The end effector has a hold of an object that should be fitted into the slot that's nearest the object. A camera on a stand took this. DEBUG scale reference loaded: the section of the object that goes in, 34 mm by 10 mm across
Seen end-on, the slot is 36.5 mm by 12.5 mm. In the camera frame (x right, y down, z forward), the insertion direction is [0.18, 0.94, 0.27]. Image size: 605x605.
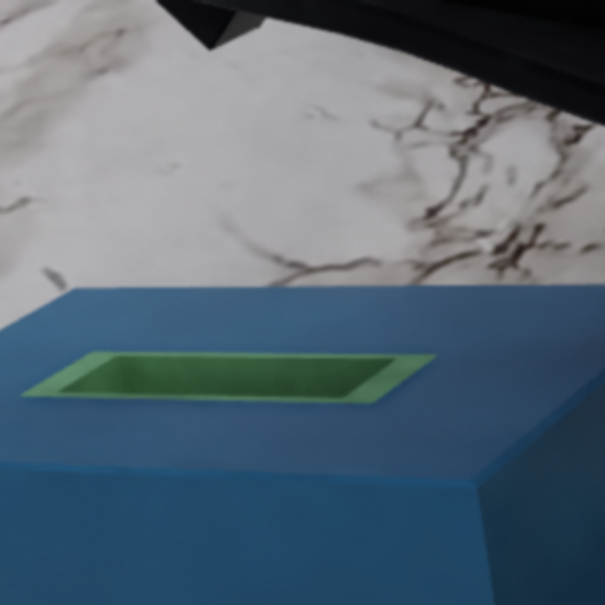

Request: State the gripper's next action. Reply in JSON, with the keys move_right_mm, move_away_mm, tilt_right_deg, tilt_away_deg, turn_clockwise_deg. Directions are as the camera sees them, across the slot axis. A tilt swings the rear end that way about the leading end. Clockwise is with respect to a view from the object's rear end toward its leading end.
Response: {"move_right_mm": -7.2, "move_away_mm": 5.1, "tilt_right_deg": 1, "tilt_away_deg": 1, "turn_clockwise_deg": -2}
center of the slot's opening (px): [223, 375]
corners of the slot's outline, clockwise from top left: [56, 392], [116, 355], [397, 358], [342, 398]
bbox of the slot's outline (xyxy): [56, 355, 397, 398]
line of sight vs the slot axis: 73.3°
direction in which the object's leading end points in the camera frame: [0.19, 0.94, 0.29]
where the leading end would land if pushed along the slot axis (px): [291, 378]
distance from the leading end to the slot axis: 8.8 mm
